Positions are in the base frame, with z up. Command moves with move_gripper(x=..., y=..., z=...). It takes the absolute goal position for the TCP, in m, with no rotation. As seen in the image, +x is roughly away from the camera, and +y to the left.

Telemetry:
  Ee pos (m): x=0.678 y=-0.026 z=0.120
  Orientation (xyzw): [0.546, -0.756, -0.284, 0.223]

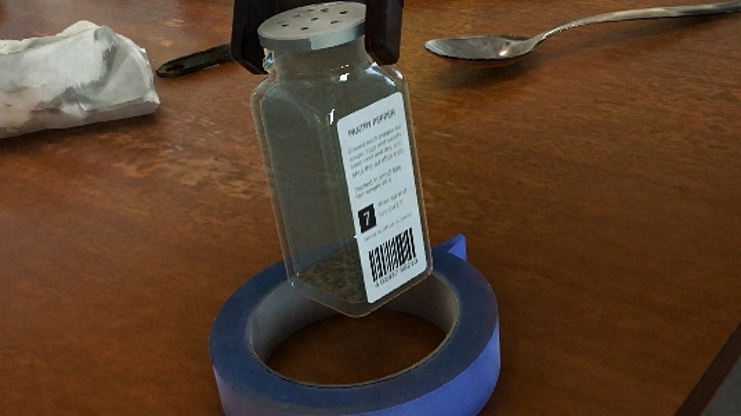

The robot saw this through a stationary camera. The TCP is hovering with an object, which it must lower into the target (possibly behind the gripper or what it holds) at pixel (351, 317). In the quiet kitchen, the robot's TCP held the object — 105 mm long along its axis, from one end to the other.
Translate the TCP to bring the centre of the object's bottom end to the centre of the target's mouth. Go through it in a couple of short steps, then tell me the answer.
Now at x=0.678 y=-0.026 z=0.120
Move by x=-0.017 y=0.006 z=-0.004
x: 0.678 - 0.017 = 0.661
y: -0.026 + 0.006 = -0.020
z: 0.120 - 0.004 = 0.116
=> move_gripper(x=0.661, y=-0.020, z=0.116)
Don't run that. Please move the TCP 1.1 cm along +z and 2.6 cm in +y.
move_gripper(x=0.678, y=0.000, z=0.131)
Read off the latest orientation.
[0.546, -0.756, -0.284, 0.223]
